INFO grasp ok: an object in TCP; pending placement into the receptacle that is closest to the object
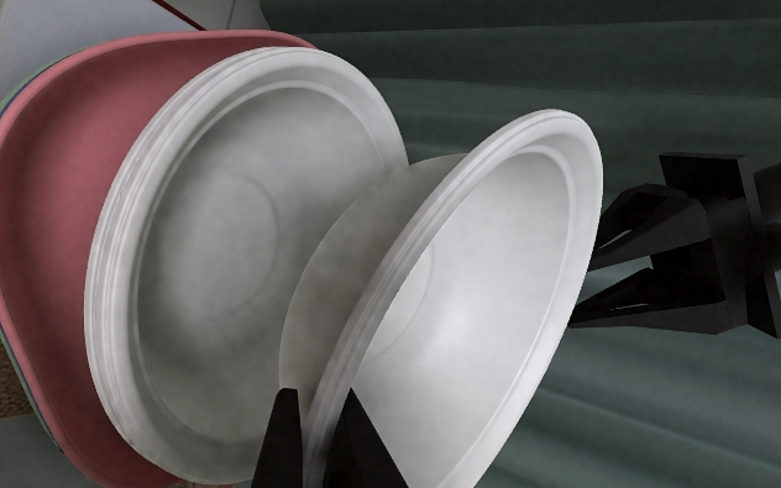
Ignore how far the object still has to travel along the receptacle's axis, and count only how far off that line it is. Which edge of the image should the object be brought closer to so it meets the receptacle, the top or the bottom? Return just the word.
top
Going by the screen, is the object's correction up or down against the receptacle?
The correction is up on the screen.
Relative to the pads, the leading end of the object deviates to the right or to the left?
Left
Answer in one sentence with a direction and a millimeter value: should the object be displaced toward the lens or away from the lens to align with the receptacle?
It should be displaced 12.4 mm toward the lens.
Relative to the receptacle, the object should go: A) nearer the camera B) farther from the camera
A
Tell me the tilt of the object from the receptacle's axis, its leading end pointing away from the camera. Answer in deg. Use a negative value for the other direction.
+5
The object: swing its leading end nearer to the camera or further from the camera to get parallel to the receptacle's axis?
Nearer
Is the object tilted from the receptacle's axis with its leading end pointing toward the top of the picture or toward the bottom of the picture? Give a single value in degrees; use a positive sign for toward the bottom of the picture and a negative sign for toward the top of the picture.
-12
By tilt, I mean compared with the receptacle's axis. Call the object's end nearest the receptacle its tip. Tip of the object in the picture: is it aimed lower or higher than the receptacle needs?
higher
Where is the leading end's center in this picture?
[379, 292]
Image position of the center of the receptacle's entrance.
[316, 271]
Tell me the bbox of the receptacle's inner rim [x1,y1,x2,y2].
[129, 66, 408, 469]
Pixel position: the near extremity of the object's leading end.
[303, 269]
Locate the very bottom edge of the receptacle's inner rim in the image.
[259, 465]
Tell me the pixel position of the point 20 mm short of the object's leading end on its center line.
[426, 320]
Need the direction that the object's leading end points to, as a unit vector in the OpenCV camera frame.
[-0.74, -0.36, 0.56]
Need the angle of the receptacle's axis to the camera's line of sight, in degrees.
54
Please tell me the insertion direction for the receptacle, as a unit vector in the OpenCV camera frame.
[-0.86, -0.19, 0.48]
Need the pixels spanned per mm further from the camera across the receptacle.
1.8
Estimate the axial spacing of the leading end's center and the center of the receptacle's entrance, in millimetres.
18.4
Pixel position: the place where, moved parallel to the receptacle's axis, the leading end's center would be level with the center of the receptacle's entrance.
[335, 280]
